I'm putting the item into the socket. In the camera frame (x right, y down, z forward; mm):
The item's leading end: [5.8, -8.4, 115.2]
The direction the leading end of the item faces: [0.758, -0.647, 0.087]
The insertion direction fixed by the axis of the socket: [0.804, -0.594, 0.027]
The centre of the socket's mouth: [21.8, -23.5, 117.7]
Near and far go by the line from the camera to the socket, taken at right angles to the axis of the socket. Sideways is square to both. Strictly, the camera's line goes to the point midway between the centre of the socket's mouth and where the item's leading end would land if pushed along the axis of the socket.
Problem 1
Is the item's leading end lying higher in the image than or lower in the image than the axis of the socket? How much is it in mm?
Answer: 2.6 mm lower
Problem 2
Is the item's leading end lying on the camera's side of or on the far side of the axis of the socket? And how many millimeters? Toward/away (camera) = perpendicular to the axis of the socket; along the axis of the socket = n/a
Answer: 2.1 mm to the camera's side
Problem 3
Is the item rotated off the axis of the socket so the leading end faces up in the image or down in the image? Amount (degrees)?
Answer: 4° up
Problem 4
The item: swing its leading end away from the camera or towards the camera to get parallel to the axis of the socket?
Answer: towards
